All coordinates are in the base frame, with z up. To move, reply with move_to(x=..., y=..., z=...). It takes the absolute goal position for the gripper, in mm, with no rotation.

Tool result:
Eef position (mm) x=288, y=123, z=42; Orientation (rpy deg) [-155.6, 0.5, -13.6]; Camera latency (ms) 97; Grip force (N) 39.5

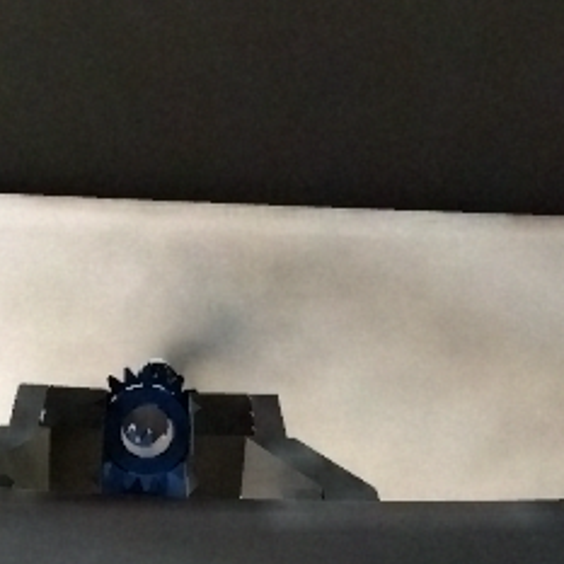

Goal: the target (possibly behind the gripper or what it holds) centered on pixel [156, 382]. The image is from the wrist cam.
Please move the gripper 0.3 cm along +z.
move_to(x=288, y=123, z=45)
